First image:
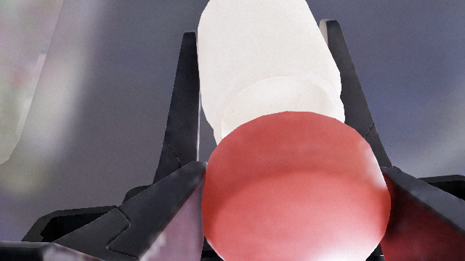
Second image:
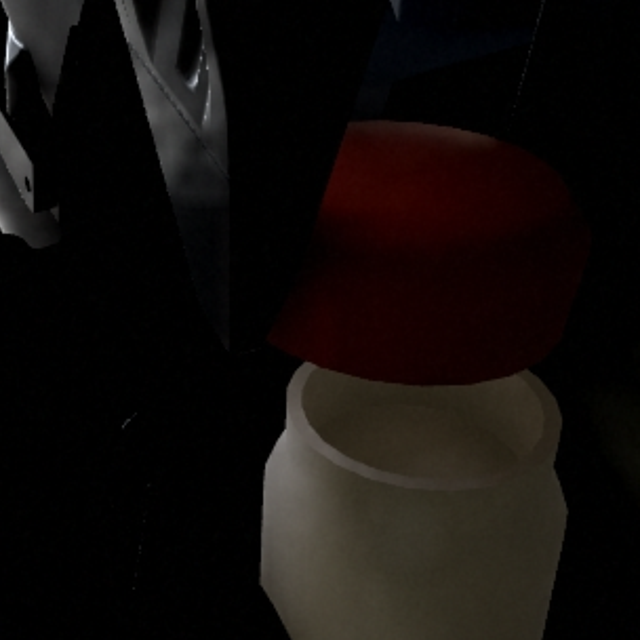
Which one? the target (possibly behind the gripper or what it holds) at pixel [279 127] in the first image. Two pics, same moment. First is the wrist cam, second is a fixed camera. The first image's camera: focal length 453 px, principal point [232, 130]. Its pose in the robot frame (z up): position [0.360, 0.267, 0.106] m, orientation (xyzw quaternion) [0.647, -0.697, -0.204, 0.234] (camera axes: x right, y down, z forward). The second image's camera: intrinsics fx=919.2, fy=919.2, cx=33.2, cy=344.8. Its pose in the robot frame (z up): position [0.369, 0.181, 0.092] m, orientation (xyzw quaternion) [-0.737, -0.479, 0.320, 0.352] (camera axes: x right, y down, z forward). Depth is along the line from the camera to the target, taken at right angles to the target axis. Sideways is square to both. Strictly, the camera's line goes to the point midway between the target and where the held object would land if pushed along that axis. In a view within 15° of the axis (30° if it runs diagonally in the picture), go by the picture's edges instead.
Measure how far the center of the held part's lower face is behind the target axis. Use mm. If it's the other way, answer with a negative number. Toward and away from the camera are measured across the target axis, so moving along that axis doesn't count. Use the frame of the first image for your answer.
7
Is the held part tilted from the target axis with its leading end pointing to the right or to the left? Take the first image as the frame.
right
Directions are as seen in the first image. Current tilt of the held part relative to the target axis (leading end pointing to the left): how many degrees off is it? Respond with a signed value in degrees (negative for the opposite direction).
-5
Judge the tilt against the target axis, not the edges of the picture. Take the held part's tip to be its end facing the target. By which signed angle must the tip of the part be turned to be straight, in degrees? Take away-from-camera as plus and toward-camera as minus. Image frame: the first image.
-4°
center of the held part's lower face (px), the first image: [290, 184]
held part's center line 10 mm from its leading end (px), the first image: [293, 213]
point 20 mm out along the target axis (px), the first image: [292, 179]
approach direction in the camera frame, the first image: [-0.06, -0.59, 0.81]
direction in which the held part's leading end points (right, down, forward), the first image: [0.03, -0.56, 0.83]
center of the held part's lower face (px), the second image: [385, 291]
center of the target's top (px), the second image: [417, 402]
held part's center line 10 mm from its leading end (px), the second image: [399, 222]
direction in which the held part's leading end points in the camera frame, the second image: [0.03, 0.83, 0.56]
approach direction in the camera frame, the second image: [0.13, 0.83, 0.55]
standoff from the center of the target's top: 14 mm
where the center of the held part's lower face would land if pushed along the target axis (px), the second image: [377, 375]
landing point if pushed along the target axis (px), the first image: [281, 149]
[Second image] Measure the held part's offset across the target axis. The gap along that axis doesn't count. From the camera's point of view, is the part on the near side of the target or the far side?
The far side.
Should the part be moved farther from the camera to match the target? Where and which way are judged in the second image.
No
